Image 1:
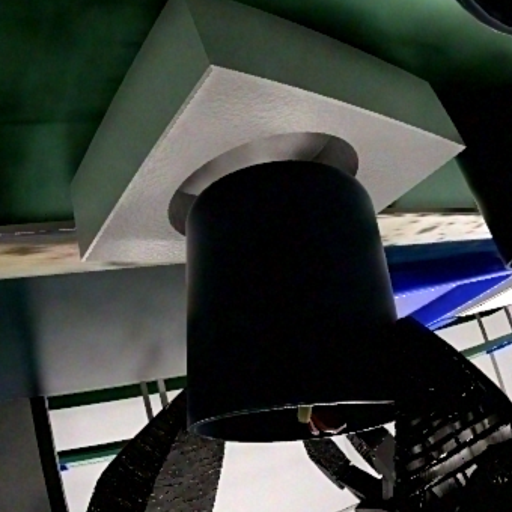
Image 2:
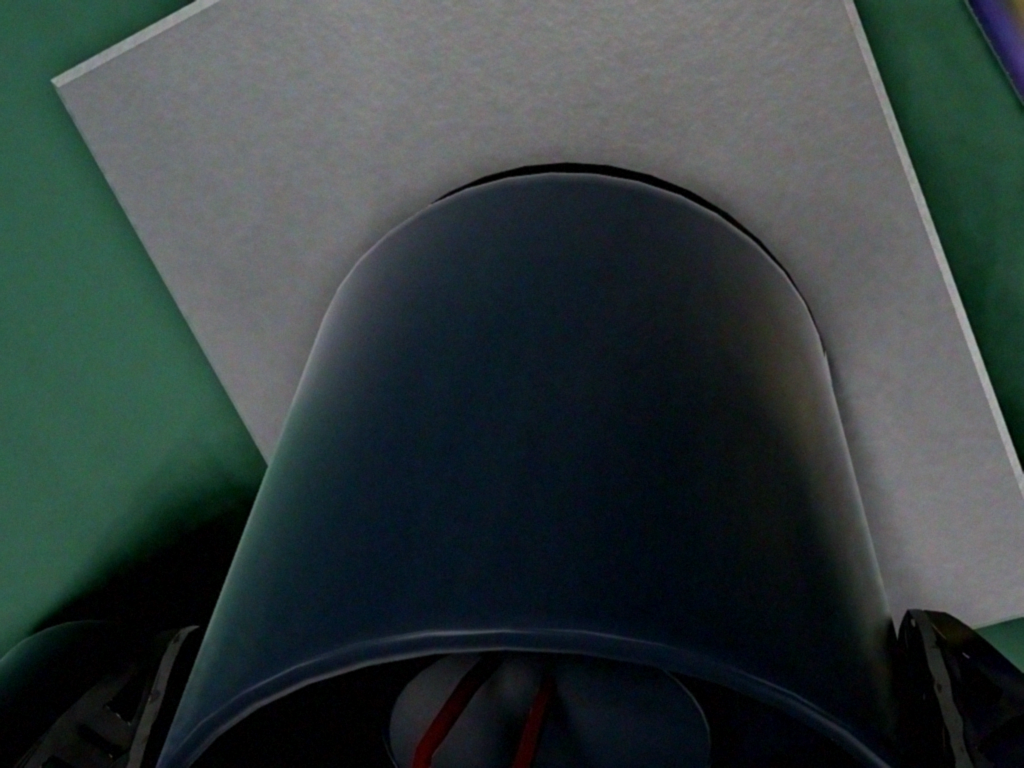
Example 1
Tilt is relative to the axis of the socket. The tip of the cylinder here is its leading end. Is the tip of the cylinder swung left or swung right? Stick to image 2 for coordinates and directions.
It's swung left.
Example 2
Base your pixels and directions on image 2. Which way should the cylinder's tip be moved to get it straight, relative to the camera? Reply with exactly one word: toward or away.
away
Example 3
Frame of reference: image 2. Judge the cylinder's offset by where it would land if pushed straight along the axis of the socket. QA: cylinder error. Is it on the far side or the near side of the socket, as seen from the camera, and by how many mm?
Near side, 5 mm
